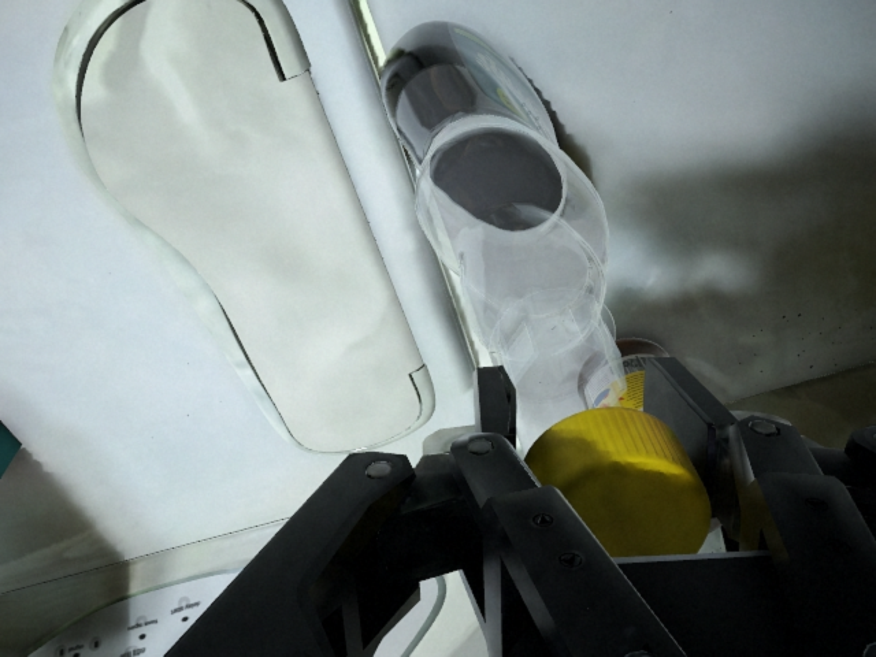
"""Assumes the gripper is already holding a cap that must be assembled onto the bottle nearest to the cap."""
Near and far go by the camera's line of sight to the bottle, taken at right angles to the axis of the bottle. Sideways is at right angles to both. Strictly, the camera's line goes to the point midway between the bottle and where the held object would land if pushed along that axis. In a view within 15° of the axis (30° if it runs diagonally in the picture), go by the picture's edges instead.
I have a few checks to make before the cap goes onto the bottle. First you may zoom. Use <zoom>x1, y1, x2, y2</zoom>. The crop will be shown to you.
<zoom>430, 210, 790, 570</zoom>
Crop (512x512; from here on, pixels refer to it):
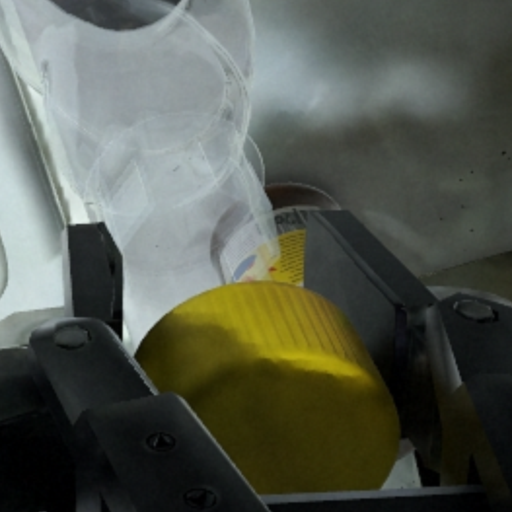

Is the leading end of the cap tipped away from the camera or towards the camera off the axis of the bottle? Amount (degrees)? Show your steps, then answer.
Leading end at [244, 377]
10 mm back along its center line: [261, 424]
If it were straight, that would be at [263, 431]
The difference has a component of 6.8 px towards the camera
At about 4.6 px/mm, that's 6.8 / 4.6 = 1.5 mm
Its tail end leans asin(1.5 / 10) = 9° that way, so its leading end points away from the camera
Final answer: 9° away

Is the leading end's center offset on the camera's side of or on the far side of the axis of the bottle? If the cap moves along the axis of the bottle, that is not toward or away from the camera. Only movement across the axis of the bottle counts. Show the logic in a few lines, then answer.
Leading end at [244, 377], bottle at [197, 253]
Gap along the axis ≈ 26.8 mm
Pushed straight on, it lands at [200, 260]
Its miss has a component of 7.1 px away from the camera
Scale that way ≈ 4.37 px/mm
Offset = 7.1 / 4.37 = 1.6 mm
Final answer: far side
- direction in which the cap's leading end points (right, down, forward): [-0.02, -0.45, 0.89]
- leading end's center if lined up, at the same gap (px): [240, 371]
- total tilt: 9°
